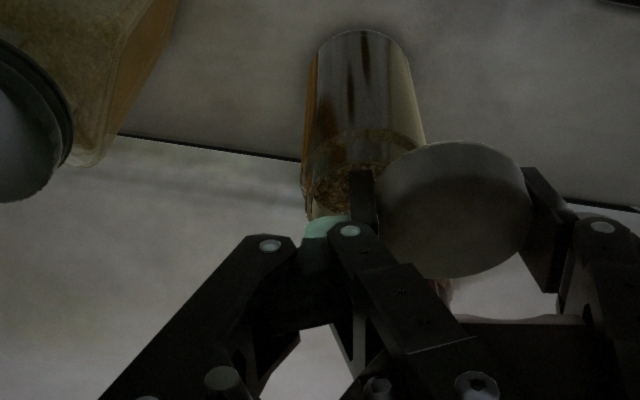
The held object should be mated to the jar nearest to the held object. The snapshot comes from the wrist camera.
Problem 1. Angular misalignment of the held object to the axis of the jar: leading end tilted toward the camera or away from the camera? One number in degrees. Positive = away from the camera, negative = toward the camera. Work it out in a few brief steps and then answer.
Leading end at (445, 198)
10 mm back along its center line: (450, 224)
If it were straight, that would be at (450, 222)
The difference has a component of 1.9 px away from the camera
At about 2.52 px/mm, that's 1.9 / 2.52 = 0.8 mm
Its rear end leans asin(0.8 / 10) = 5° that way, so its leading end points toward the camera
Final answer: -5

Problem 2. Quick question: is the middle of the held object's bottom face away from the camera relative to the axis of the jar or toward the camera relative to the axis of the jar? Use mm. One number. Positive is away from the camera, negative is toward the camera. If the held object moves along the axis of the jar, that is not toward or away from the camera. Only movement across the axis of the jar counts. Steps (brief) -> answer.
Leading end at (445, 198), jar at (367, 208)
Gap along the axis ≈ 2.9 mm
Pushed straight on, it lands at (443, 192)
Its miss has a component of 5.3 px toward the camera
Scale that way ≈ 2.44 px/mm
Offset = 5.3 / 2.44 = 2.2 mm
Final answer: -2.2

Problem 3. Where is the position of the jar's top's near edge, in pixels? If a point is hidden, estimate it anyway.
(357, 158)

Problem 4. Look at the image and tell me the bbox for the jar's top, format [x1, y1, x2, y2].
[305, 158, 431, 252]

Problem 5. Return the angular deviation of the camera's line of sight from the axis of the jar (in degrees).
42°

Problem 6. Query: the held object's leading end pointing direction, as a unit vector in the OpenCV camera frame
[0.01, -0.71, 0.70]

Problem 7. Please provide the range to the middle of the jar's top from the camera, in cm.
16.5 cm

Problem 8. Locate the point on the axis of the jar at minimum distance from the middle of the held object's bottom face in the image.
(368, 215)

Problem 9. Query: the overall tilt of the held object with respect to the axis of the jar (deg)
4°
